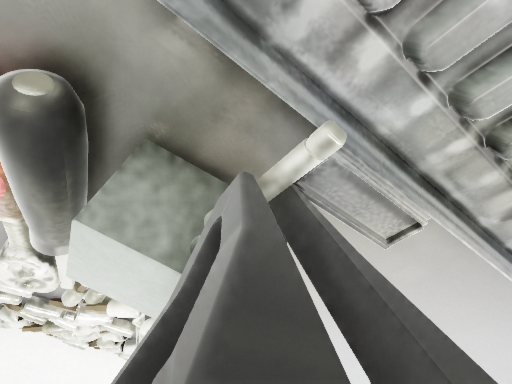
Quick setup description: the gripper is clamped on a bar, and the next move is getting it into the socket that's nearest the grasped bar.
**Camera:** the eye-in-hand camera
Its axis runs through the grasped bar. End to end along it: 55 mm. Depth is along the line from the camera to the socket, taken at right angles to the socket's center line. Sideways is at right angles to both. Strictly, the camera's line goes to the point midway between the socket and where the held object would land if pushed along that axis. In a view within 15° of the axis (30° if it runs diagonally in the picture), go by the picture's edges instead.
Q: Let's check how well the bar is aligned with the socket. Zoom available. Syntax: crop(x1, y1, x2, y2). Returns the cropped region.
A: crop(130, 90, 350, 310)
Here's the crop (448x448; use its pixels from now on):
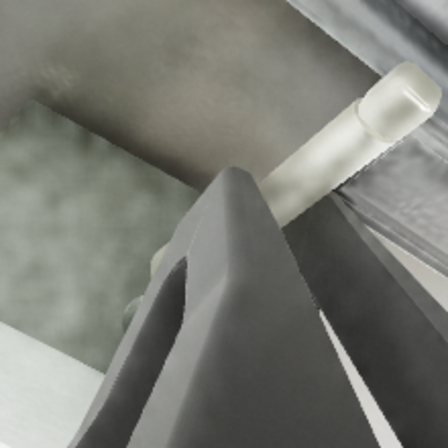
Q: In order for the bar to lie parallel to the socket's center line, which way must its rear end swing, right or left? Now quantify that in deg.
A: left, 9°
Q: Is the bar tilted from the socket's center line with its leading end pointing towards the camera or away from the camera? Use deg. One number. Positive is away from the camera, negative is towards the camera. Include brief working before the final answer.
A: If it were straight, the bar would be seen about 38° from end-on
It's seen about 37° from end-on
Its rear end leans 38 - 37 = 1° towards the camera, so its leading end points away from the camera
=> 1
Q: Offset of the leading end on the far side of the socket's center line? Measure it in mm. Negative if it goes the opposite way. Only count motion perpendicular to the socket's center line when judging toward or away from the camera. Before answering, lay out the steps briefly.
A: Leading end at (177, 279), socket at (169, 331)
Gap along the axis ≈ 1.7 mm
Pushed straight in, it lands at (174, 284)
Its miss has a component of 40.6 px away from the camera
Scale that way ≈ 5.11 px/mm
Offset = 40.6 / 5.11 = 7.9 mm
=> 7.9
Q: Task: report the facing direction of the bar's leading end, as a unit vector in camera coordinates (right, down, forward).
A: [-0.54, 0.46, 0.70]
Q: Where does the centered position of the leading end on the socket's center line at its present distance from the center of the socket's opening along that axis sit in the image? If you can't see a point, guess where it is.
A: (173, 326)
